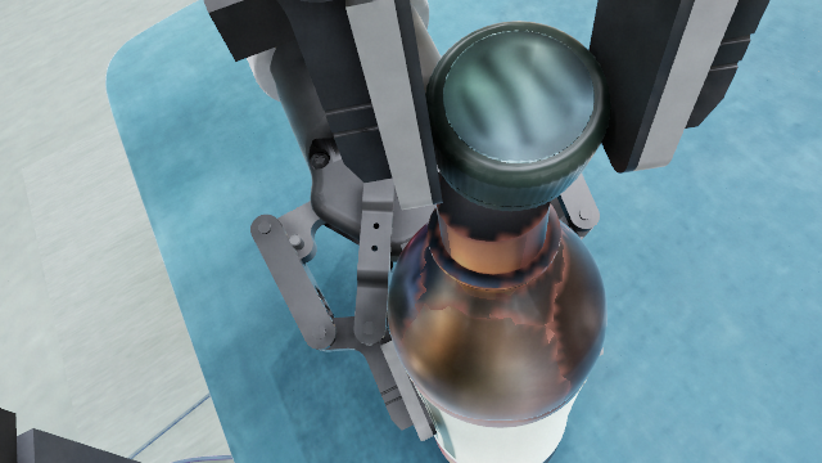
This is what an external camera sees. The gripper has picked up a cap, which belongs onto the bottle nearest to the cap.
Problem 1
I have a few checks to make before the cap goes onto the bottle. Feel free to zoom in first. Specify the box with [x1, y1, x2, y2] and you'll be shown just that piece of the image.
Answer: [330, 0, 690, 360]
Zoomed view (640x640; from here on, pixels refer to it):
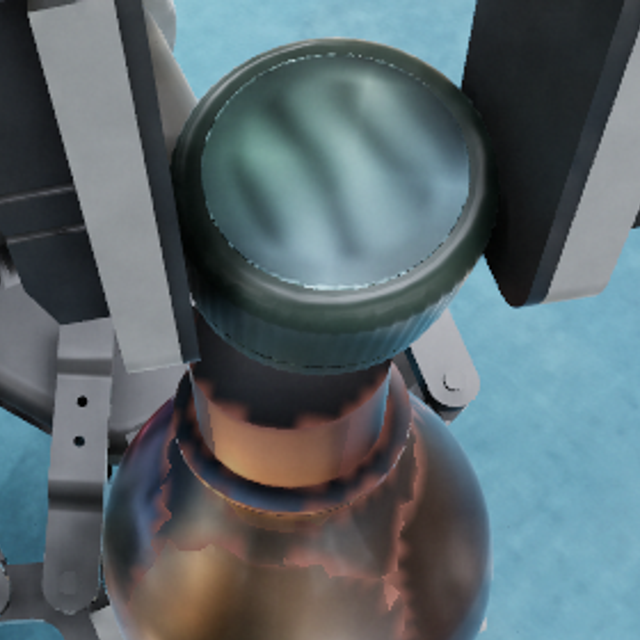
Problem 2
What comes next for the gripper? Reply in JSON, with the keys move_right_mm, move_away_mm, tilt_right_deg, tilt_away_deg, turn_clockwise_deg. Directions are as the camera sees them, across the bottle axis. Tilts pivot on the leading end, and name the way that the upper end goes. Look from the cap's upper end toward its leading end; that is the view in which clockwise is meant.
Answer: {"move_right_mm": -3.2, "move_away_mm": 2.3, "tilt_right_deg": -4, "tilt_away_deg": 18, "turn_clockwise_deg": 0}
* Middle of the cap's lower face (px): (317, 246)
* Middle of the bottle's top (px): (288, 343)
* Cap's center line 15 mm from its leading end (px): (332, 171)
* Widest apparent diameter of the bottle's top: 208 px
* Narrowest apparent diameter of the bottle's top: 161 px
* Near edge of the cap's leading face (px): (313, 377)
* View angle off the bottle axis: 38°
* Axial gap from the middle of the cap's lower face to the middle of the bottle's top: 19.1 mm
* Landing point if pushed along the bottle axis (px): (314, 357)
